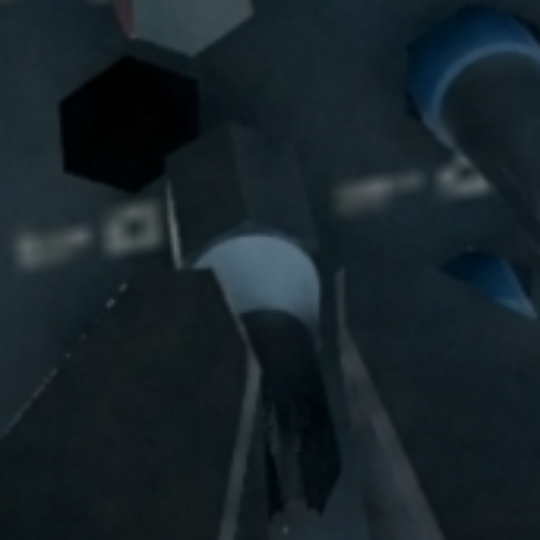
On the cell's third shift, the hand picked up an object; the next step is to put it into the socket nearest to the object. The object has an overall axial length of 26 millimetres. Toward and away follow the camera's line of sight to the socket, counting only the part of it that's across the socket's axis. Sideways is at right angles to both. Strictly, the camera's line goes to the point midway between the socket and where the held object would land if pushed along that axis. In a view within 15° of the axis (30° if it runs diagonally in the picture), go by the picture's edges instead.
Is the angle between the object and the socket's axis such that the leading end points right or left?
Right
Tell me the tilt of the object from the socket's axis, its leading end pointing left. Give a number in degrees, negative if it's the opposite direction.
-8
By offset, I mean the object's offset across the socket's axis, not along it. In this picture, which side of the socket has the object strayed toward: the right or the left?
It has strayed toward the right.
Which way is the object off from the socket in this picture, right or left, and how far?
Right, 3.4 mm
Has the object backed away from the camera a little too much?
Yes
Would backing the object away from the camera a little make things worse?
Yes
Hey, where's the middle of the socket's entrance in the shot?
(131, 125)
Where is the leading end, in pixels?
(230, 176)
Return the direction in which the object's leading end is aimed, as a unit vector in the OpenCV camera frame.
[-0.01, -0.47, 0.88]
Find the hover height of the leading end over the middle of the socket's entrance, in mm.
2.7
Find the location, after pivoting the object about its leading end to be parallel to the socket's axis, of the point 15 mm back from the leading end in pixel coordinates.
(318, 354)
